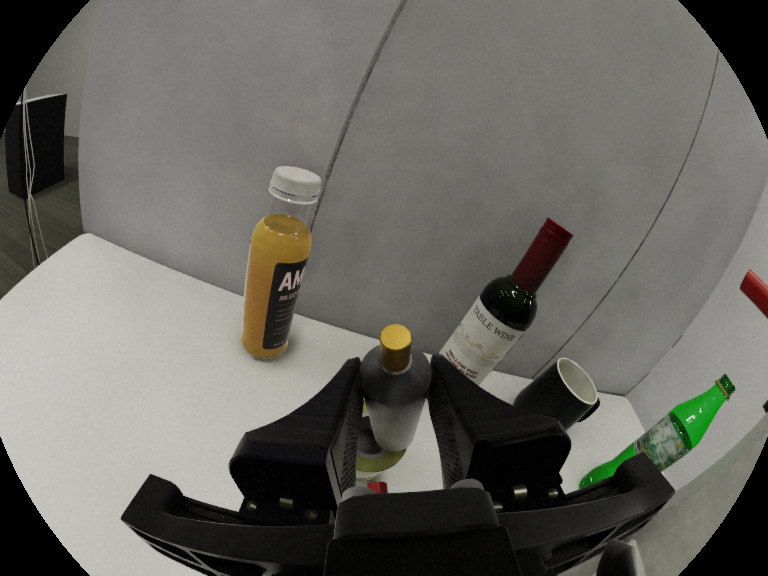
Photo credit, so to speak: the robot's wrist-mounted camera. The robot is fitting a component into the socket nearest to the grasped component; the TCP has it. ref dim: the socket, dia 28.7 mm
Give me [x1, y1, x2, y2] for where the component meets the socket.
[290, 300, 500, 510]
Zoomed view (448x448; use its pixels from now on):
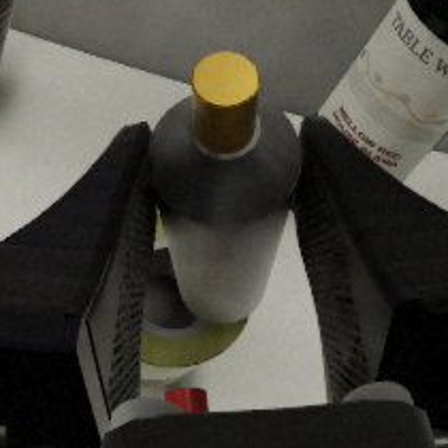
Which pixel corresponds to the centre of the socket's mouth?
[172, 287]
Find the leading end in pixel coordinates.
[222, 283]
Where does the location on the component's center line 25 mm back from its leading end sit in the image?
[222, 263]
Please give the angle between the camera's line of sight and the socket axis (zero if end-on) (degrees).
15 deg
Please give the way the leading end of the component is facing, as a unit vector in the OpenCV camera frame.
[0.03, 0.68, 0.73]
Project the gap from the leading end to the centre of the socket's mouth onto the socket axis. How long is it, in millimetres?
Unclear at this size: roughly 0 to 21 mm. A closer look would settle it.
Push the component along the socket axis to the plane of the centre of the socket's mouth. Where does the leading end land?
[219, 286]
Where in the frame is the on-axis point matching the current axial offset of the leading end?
[174, 284]
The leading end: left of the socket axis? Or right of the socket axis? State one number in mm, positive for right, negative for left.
16
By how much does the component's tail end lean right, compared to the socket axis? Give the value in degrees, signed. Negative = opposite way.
-12
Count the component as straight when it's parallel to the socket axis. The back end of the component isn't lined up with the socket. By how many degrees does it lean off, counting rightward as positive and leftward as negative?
-12°
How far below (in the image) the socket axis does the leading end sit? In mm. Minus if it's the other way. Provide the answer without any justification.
-1
